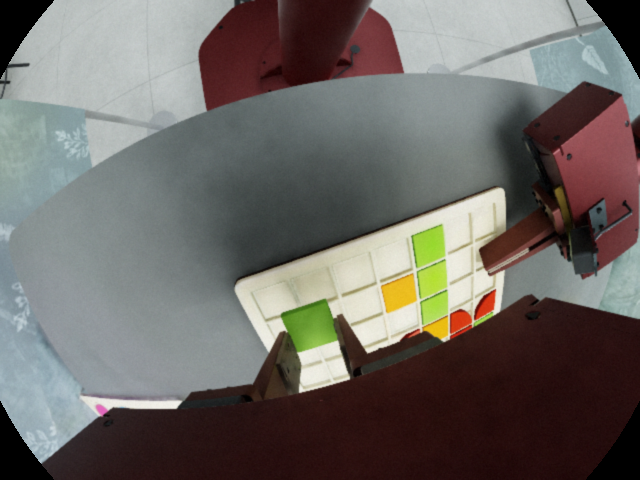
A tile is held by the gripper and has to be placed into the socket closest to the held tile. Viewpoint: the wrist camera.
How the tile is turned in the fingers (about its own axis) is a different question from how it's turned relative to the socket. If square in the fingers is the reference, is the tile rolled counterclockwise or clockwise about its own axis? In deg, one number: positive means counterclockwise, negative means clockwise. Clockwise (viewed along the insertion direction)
1.6
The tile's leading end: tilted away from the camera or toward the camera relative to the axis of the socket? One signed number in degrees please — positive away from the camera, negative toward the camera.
7.6
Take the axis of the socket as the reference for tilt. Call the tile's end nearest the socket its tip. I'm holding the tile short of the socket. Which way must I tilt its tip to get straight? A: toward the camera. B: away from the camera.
A
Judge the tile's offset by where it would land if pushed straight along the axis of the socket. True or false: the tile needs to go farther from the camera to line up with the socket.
False
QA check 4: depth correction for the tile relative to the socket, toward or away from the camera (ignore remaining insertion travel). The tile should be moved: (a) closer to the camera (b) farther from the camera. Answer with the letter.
a
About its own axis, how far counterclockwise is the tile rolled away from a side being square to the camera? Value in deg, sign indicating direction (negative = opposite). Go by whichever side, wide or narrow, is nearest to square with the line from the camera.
14.6
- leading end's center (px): (311, 325)
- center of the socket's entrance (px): (315, 289)
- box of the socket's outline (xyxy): [290, 266, 339, 310]
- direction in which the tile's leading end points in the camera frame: [-0.08, -0.18, 0.98]
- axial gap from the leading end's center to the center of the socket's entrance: 34.6 mm
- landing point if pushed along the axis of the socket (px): (306, 294)
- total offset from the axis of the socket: 7.1 mm
